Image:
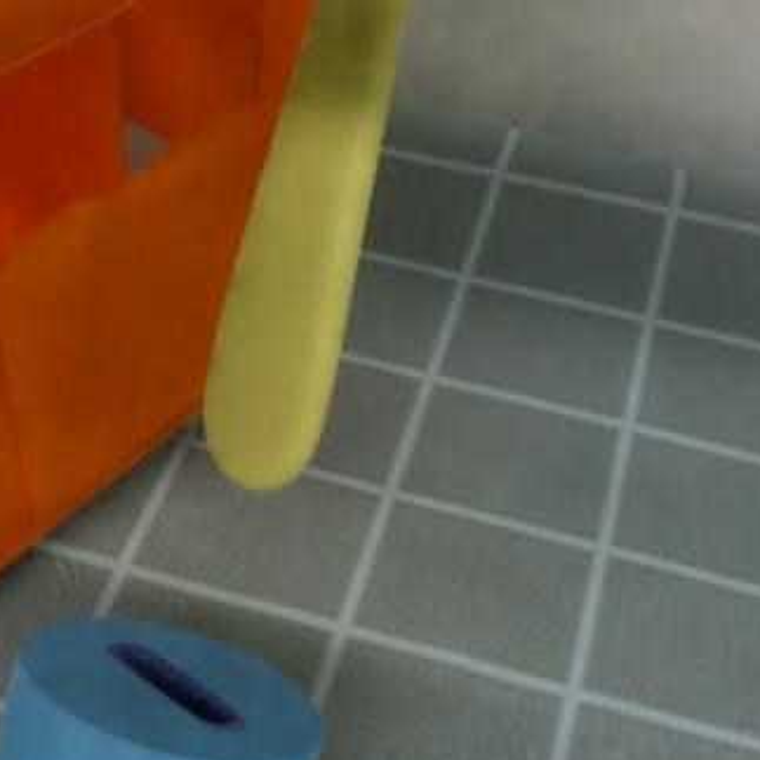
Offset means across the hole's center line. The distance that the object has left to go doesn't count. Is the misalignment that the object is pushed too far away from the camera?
Yes
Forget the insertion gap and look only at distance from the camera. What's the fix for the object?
Move it toward the camera.
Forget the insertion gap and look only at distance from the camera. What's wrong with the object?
Too far from the camera.
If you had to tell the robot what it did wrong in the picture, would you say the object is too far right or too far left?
I'd say it's too far right.
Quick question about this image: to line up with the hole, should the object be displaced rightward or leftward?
It should be displaced leftward.
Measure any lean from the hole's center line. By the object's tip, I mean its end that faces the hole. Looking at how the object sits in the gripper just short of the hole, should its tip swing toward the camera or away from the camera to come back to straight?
Its tip should swing 2° toward the camera.
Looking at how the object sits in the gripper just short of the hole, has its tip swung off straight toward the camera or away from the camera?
Its tip has swung 2° away from the camera.
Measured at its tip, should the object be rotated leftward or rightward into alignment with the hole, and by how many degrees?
Leftward, 3°
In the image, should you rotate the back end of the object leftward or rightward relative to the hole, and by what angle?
Rightward, 3°
